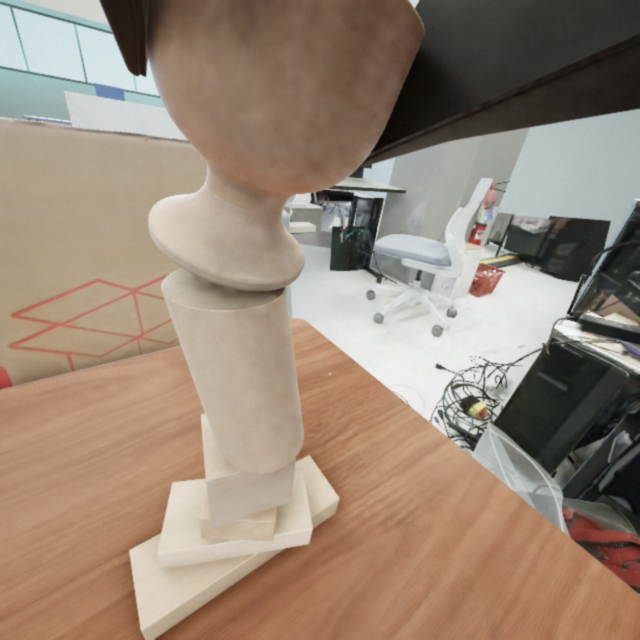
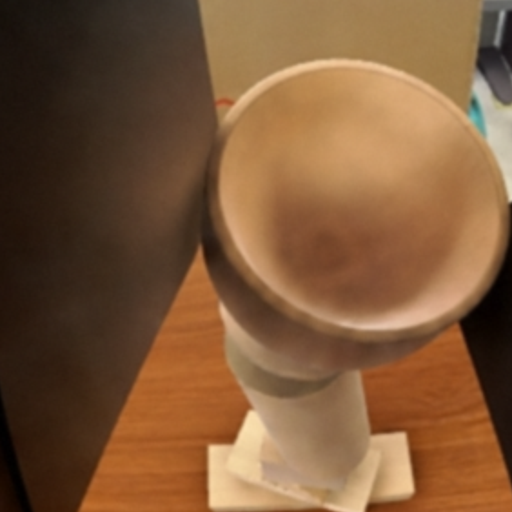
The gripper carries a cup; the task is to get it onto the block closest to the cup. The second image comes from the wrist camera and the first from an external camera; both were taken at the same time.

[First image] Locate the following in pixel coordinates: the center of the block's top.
(227, 282)
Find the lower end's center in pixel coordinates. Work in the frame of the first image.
(232, 245)
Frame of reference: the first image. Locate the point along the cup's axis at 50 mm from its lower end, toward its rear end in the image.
(296, 17)
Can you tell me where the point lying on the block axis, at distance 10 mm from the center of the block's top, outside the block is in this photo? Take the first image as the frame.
(225, 245)
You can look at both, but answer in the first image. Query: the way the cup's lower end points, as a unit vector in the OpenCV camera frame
[-0.41, 0.71, 0.58]
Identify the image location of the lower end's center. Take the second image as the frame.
(304, 294)
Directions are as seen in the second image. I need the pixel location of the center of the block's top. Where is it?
(288, 338)
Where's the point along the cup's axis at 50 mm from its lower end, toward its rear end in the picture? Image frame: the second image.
(356, 205)
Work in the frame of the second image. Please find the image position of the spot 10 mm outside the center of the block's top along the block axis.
(287, 318)
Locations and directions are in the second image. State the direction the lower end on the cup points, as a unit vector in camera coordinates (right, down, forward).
[-0.19, 0.33, 0.92]
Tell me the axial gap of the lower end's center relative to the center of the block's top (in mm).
7.4 mm
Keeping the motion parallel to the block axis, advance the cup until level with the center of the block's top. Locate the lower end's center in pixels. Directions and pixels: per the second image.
(305, 310)
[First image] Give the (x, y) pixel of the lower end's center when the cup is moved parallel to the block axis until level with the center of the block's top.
(232, 270)
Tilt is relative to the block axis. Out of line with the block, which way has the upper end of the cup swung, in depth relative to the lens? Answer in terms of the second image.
Toward the lens
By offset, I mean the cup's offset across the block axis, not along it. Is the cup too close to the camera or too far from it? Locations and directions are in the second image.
Too far
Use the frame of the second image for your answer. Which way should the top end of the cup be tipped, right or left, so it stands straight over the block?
It should be tipped left.
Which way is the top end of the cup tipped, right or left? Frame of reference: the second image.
It's tipped right.
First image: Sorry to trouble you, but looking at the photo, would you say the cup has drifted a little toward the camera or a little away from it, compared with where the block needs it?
away
